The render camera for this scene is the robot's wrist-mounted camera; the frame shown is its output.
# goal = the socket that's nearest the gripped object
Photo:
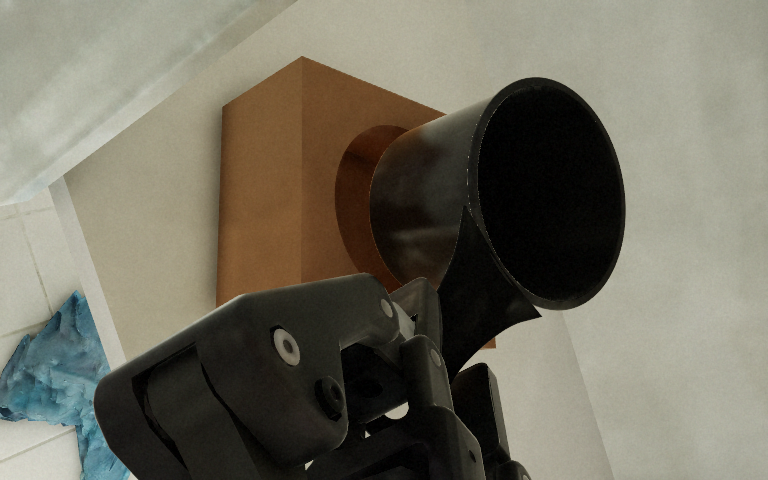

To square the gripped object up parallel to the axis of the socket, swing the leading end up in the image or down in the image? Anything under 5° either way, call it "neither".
neither
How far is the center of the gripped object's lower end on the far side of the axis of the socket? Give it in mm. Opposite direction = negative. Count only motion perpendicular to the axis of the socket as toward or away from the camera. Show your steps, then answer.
Leading end at [436, 214], socket at [406, 214]
Gap along the axis ≈ 7.1 mm
Pushed straight in, it lands at [424, 218]
Its miss has a component of 15.9 px farther from the camera
Scale that way ≈ 1.64 px/mm
Offset = 15.9 / 1.64 = 9.7 mm
Answer: +9.7
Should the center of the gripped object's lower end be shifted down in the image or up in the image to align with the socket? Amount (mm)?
Up, 3.7 mm
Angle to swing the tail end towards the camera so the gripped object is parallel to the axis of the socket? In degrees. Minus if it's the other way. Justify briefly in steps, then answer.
If it were straight, the gripped object would be seen about 50° from end-on
It's seen about 41° from end-on
Its tail end leans 50 - 41 = 9° closer to the camera, so its leading end points farther from the camera
Answer: -9
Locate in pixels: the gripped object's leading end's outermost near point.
[369, 234]
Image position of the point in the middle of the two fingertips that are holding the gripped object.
[430, 342]
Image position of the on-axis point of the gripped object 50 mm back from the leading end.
[531, 196]
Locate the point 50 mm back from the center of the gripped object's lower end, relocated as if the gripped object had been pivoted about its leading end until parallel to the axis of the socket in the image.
[542, 183]
